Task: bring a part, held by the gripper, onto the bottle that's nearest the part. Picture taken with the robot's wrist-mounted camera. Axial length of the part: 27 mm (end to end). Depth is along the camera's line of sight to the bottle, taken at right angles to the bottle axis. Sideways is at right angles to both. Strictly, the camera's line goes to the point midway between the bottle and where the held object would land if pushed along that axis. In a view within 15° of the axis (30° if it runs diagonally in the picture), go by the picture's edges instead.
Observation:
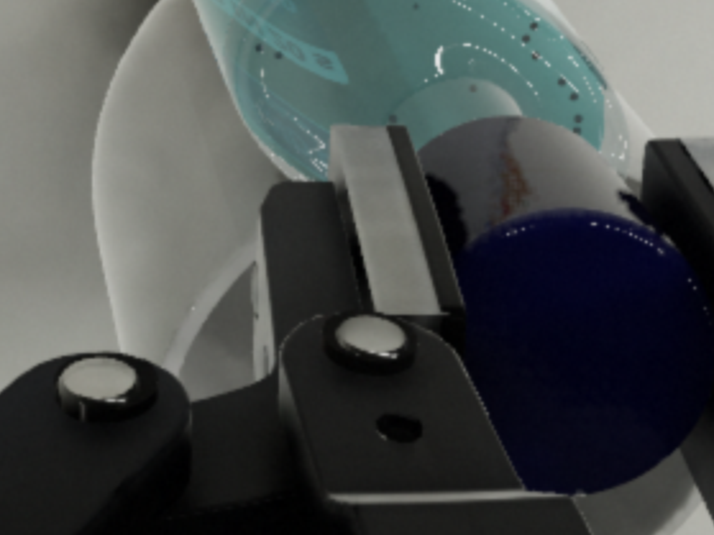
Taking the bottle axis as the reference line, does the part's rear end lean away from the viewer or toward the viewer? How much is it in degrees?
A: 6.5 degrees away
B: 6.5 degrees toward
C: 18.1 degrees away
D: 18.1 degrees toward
D
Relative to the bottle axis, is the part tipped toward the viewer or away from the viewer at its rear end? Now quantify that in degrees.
toward, 18.1 degrees
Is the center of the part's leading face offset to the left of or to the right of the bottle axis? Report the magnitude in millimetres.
left, 0.3 mm
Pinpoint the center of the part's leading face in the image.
(504, 236)
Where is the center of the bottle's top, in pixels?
(452, 143)
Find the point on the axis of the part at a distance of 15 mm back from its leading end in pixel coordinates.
(537, 301)
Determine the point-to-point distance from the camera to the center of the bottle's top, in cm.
18.9 cm
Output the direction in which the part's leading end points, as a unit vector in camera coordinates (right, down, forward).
[0.01, -0.17, 0.99]
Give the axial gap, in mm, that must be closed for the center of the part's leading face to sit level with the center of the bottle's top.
16.1 mm
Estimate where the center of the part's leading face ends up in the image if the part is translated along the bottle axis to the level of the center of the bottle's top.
(448, 142)
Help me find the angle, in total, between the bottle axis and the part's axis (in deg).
18.2 degrees
